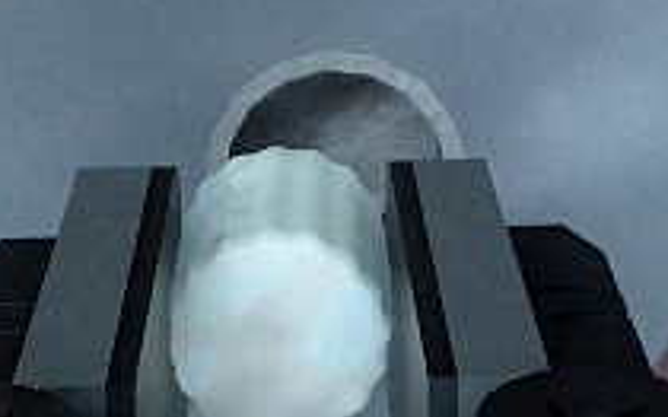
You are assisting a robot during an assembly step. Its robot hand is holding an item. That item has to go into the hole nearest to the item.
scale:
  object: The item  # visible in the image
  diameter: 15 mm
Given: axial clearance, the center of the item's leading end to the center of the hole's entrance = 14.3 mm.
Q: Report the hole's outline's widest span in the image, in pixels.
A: 220
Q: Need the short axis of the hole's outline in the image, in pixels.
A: 203
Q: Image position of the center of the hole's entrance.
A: (335, 174)
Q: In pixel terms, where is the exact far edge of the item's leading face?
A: (280, 344)
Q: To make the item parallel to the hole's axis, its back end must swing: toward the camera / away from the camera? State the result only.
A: away
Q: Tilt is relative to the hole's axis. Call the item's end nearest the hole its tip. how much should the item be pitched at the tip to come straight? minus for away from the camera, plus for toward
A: +4°
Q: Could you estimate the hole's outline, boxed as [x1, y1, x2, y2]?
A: [227, 71, 444, 275]
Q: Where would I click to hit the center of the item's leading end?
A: (283, 244)
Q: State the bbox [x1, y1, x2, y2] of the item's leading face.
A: [179, 143, 388, 344]
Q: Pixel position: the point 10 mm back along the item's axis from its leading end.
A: (281, 293)
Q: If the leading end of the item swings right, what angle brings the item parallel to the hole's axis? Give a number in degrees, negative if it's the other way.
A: 0
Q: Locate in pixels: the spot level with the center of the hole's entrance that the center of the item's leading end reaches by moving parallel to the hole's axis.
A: (288, 170)
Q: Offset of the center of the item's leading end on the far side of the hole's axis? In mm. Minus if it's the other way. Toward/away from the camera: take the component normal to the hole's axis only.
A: -0.2
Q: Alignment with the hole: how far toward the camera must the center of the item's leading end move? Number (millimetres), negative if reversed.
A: -0.2
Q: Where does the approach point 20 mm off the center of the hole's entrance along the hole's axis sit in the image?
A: (334, 282)
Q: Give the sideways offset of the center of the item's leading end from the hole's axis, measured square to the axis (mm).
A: 3.7
